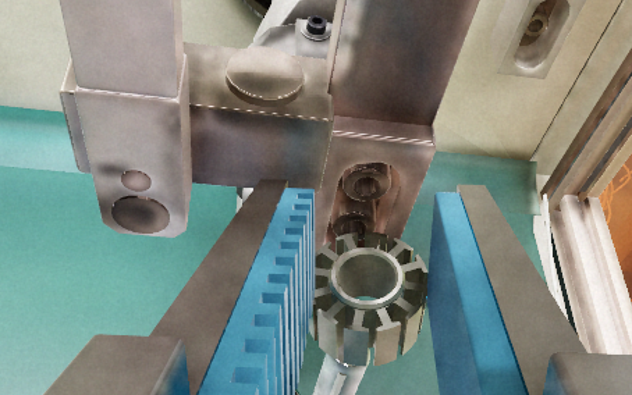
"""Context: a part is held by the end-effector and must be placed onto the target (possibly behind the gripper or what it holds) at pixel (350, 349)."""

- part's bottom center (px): (364, 319)
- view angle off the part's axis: 33°
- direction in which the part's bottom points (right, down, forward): [0.00, 0.57, 0.82]
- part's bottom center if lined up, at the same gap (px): (362, 317)
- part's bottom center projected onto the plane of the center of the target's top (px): (351, 351)

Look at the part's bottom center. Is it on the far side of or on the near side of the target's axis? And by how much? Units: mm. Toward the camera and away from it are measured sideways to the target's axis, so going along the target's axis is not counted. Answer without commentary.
near side, 0.2 mm

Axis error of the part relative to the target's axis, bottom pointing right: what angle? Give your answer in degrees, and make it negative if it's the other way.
+10

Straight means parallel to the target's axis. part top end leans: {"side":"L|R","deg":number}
{"side":"L","deg":10}

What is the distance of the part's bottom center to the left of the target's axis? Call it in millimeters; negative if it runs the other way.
-0.3
